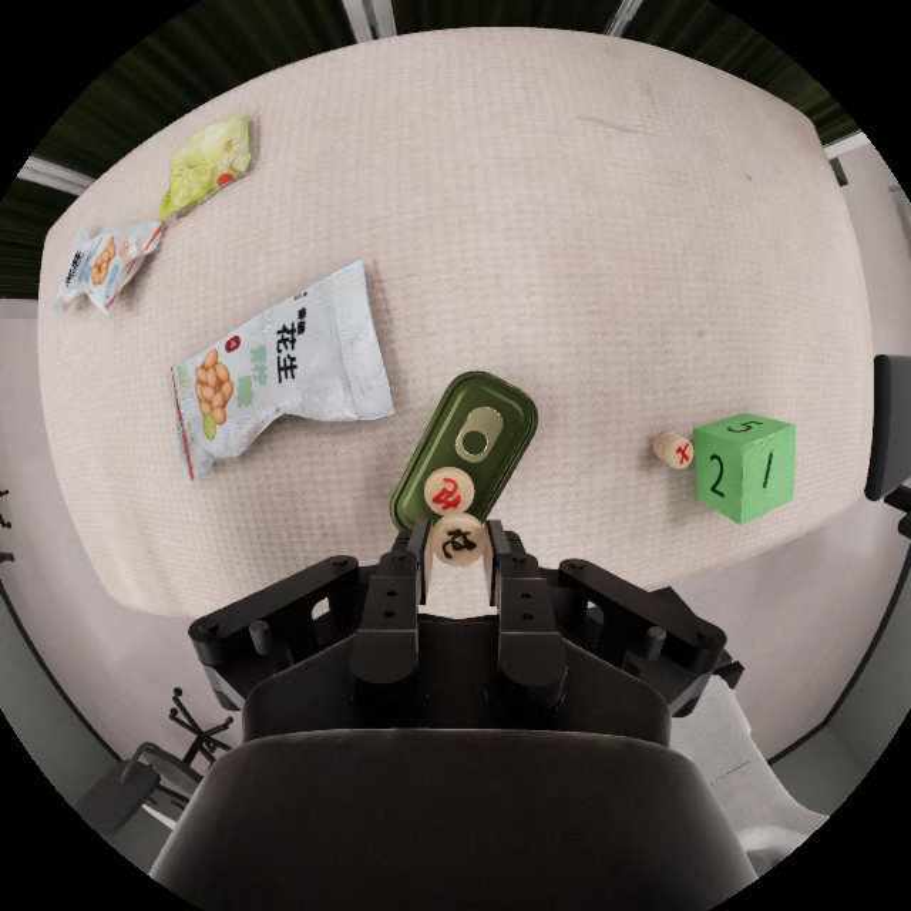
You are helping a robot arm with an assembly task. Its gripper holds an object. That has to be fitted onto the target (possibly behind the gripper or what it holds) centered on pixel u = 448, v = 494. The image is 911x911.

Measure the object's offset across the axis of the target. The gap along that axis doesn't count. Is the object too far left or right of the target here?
right
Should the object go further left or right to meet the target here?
left
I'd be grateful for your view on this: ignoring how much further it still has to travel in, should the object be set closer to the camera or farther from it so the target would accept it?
closer
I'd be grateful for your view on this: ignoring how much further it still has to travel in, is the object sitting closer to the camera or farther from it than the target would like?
farther
